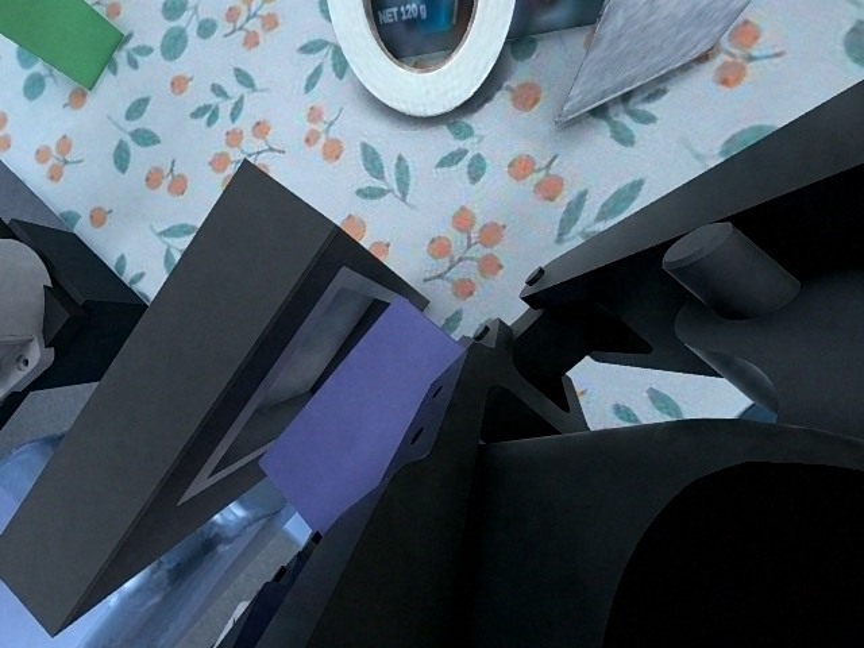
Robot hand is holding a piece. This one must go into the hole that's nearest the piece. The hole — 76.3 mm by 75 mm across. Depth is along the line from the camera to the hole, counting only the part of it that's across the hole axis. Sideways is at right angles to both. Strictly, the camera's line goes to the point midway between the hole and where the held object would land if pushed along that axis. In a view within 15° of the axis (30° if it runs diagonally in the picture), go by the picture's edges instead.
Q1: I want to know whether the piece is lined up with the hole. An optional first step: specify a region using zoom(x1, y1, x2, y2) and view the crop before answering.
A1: zoom(0, 90, 480, 570)
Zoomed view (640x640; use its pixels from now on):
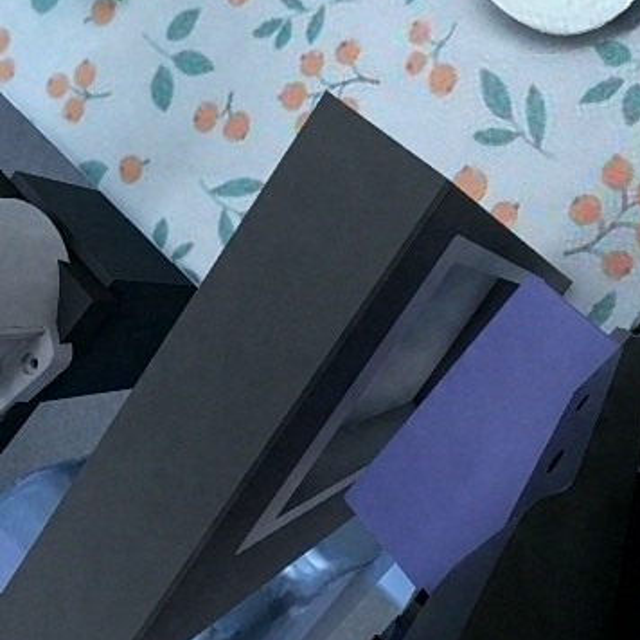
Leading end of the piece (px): (492, 377)
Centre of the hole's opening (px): (443, 370)
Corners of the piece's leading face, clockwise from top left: (530, 270), (575, 312), (472, 435), (338, 498)
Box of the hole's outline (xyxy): [272, 261, 535, 522]
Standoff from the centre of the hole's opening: 15 mm
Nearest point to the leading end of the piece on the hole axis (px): (476, 397)
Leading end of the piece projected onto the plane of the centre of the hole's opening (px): (460, 351)
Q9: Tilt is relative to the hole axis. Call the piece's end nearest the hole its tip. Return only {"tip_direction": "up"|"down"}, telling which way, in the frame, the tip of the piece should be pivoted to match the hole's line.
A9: {"tip_direction": "down"}
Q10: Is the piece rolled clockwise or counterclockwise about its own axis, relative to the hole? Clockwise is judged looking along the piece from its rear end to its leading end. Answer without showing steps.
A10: Clockwise
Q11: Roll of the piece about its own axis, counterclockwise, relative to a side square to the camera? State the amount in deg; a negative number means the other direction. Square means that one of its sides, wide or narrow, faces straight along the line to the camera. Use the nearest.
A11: 17
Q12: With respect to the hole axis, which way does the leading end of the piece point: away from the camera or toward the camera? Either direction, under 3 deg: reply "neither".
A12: Away
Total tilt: 7 deg
